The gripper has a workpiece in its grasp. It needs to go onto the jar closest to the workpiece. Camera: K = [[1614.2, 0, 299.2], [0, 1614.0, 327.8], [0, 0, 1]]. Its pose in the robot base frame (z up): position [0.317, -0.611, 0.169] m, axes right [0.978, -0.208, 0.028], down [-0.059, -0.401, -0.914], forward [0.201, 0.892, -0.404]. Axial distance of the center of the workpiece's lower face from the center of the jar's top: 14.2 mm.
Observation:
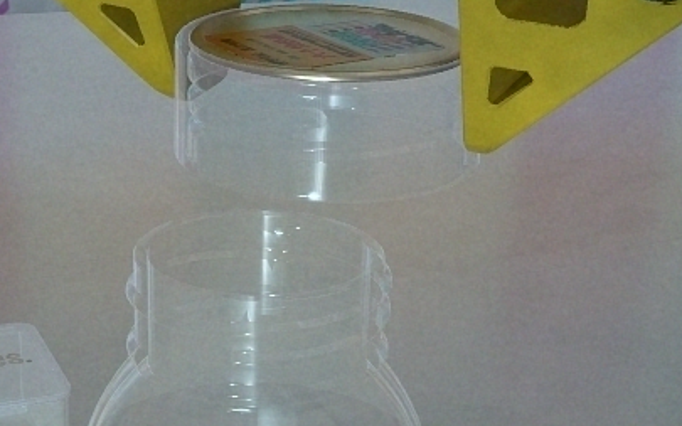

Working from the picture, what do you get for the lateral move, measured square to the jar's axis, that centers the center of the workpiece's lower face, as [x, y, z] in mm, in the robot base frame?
[-7.8, 3.1, 0.0]
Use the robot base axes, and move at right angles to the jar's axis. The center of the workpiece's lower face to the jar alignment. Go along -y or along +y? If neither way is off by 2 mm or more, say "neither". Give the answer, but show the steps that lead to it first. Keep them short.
Move right ≈ -8.3 mm, along [0.98, -0.21, 0.00]
Move farther from the camera ≈ 1.4 mm, along [0.21, 0.98, 0.00]
y: -8.3 × -0.21 + 1.4 × 0.98 = 3.1 mm
Answer: +y
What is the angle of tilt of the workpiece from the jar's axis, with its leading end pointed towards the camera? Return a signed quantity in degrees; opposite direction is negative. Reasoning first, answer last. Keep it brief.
If it were straight, the workpiece would be seen about 72° from end-on
It's seen about 72° from end-on
Its top leans 72 - 72 = 0°
Answer: 0
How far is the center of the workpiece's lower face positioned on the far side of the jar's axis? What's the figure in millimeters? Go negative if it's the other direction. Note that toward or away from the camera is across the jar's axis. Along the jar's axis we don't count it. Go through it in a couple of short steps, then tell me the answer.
Leading end at (326, 152), jar at (259, 250)
Gap along the axis ≈ 14.2 mm
Pushed straight on, it lands at (322, 256)
Its miss has a component of 3.9 px closer to the camera
Scale that way ≈ 2.75 px/mm
Offset = 3.9 / 2.75 = 1.4 mm
Answer: -1.4
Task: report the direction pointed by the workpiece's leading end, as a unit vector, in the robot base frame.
[0.00, 0.01, -1.00]
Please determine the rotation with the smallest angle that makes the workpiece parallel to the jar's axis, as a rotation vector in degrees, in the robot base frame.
[0, 0, 0]
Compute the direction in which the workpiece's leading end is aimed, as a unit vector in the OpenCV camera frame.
[-0.03, 0.91, 0.41]
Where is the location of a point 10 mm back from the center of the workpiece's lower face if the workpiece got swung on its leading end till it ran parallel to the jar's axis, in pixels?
(329, 76)
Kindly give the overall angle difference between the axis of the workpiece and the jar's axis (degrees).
0
